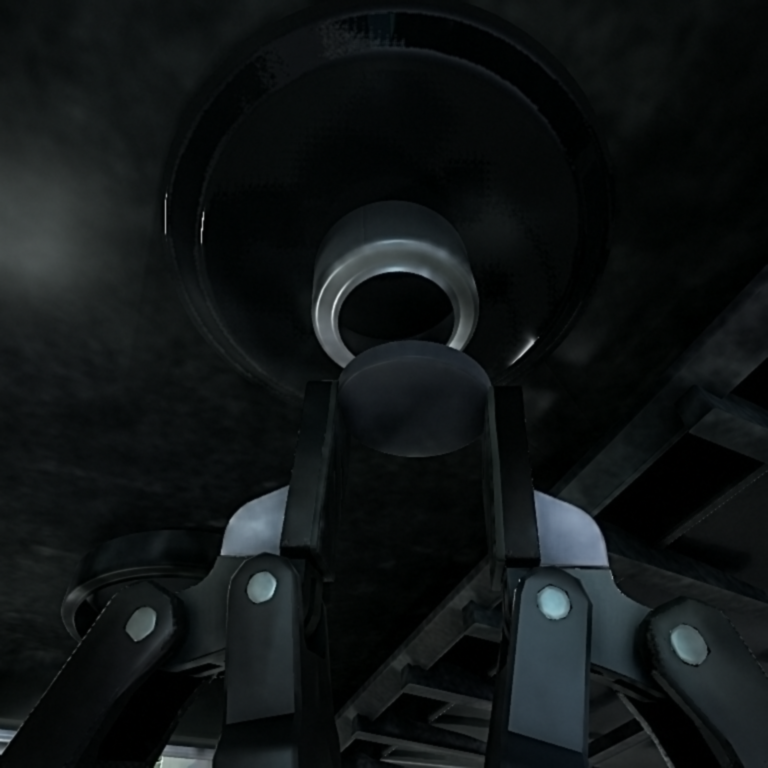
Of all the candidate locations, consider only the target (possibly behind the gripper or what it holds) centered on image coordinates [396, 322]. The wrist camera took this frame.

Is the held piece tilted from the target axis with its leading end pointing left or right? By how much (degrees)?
Right, 7.0 deg
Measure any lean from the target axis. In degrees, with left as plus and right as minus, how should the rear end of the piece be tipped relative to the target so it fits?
-7.0°
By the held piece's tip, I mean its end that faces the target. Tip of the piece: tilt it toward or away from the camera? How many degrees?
Away, 8.4°
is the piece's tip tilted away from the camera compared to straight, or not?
no
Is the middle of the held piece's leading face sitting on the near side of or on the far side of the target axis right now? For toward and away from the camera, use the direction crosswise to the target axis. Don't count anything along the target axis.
Far side
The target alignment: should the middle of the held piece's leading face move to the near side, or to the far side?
Near side
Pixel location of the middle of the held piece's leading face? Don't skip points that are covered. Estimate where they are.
[413, 394]
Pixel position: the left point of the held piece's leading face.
[338, 396]
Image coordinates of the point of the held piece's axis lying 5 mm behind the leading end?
[413, 411]
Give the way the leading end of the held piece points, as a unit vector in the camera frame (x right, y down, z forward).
[0.06, -0.75, 0.66]
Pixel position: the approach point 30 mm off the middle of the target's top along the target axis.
[404, 397]
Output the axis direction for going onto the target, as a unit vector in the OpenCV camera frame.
[-0.04, -0.63, 0.77]
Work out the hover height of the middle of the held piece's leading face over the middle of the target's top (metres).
0.027 m
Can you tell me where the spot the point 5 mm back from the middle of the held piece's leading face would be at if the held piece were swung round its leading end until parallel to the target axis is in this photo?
[415, 408]
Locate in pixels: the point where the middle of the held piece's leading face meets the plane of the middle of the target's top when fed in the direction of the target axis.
[405, 328]
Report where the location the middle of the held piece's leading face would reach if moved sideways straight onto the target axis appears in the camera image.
[404, 388]
